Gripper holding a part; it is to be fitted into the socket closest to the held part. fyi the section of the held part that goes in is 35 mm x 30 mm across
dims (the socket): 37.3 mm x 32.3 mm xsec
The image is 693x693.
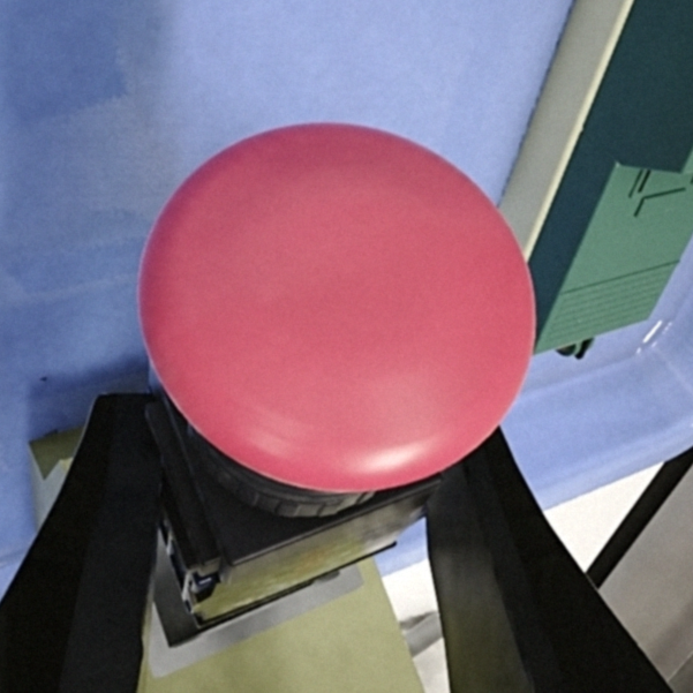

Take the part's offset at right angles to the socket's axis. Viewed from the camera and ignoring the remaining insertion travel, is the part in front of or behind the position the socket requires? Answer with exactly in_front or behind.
in_front

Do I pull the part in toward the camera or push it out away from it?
Push it out away from the camera, 6.6 mm.

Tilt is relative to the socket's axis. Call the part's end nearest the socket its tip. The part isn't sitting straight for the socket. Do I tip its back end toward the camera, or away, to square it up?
Away

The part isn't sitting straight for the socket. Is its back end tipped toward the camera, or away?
Toward

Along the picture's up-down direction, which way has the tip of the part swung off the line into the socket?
Downward

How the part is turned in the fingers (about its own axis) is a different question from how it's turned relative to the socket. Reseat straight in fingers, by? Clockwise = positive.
+21°

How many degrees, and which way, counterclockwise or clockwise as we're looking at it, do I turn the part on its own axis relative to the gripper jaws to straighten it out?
21 degrees clockwise

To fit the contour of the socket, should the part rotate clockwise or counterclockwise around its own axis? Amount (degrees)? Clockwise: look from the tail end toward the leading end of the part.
Counterclockwise, 1 degree

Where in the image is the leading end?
(265, 497)

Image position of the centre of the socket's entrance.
(231, 531)

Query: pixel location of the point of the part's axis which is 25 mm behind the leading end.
(283, 447)

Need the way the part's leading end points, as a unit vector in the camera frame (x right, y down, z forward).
[-0.18, 0.48, 0.86]

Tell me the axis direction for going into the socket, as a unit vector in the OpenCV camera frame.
[-0.40, 0.38, 0.83]

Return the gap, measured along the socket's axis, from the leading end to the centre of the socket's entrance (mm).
41.0 mm

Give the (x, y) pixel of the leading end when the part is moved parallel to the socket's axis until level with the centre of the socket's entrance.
(196, 535)
